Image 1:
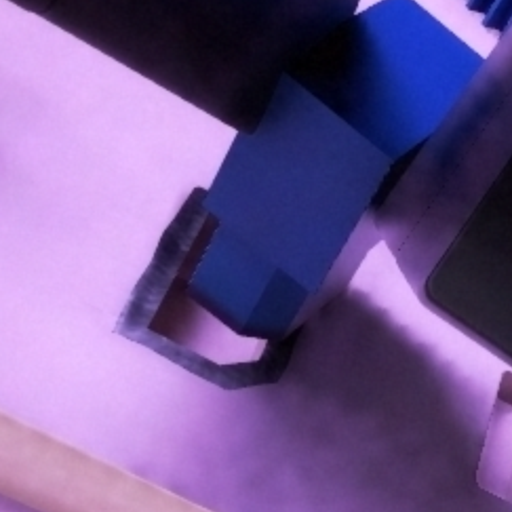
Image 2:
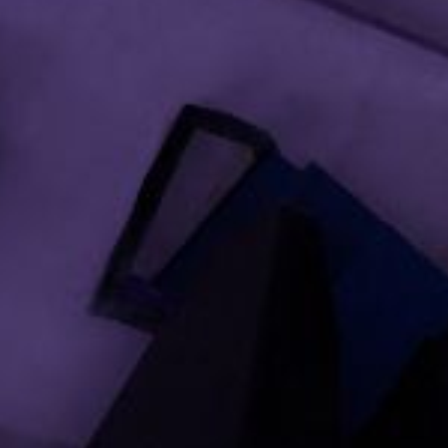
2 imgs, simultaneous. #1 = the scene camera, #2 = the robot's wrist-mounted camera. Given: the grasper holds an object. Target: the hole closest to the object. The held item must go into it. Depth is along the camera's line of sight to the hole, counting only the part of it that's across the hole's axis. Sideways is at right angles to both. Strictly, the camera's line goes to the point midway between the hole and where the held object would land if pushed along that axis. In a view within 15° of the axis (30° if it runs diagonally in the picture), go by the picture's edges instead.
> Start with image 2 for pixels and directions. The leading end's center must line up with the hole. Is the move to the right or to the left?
Left
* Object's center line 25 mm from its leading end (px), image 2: (347, 353)
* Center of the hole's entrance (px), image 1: (230, 291)
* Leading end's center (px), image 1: (277, 282)
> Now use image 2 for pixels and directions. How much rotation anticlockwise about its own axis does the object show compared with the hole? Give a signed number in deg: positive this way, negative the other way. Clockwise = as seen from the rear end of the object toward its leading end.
-17
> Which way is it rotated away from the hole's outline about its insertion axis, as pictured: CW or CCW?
CW
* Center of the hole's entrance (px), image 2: (196, 227)
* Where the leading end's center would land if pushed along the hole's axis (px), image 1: (266, 301)
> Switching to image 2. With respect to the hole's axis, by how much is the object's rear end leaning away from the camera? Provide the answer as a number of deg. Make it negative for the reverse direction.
-1
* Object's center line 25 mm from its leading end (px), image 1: (395, 73)
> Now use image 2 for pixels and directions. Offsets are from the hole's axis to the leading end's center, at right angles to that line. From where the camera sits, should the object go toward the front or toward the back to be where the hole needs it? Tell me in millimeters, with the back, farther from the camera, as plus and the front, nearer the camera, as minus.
-2.4 mm
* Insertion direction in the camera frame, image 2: [-0.35, -0.29, 0.89]
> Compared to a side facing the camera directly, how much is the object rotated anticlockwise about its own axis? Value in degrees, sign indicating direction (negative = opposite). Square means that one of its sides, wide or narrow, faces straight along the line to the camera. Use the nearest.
7
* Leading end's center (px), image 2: (239, 237)
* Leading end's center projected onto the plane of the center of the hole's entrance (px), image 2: (229, 227)
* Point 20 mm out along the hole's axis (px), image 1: (319, 131)
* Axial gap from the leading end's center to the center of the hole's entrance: 0.0026 m
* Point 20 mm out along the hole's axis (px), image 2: (276, 318)
